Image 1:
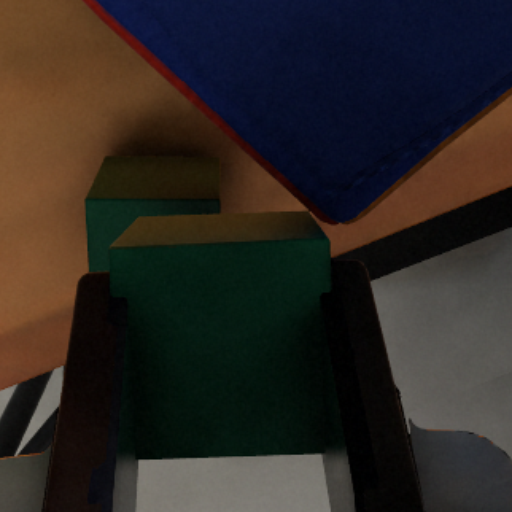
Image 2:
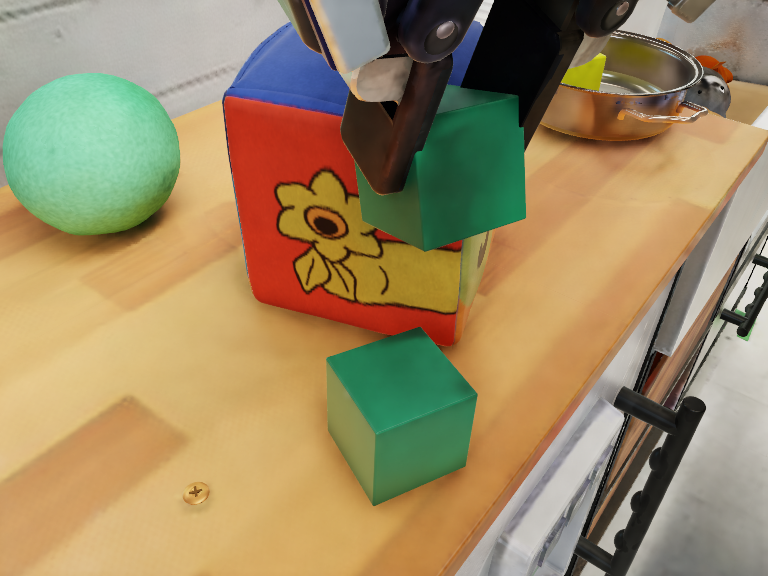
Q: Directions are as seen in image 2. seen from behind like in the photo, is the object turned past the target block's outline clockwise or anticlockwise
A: anticlockwise
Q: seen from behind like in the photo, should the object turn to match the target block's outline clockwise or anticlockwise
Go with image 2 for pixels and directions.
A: clockwise
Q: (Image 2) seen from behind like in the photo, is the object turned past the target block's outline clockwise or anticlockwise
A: anticlockwise
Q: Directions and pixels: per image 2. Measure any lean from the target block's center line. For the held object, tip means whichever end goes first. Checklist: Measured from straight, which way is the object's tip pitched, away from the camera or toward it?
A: The tip is pitched 13° toward the camera.
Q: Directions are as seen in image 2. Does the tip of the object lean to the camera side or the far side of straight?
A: It leans to the camera side, by 13°.
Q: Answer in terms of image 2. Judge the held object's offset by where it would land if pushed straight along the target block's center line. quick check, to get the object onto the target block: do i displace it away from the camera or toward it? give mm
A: toward the camera, 18.1 mm
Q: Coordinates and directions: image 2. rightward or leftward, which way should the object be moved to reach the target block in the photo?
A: leftward
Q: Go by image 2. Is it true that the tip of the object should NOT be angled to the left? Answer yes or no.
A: no
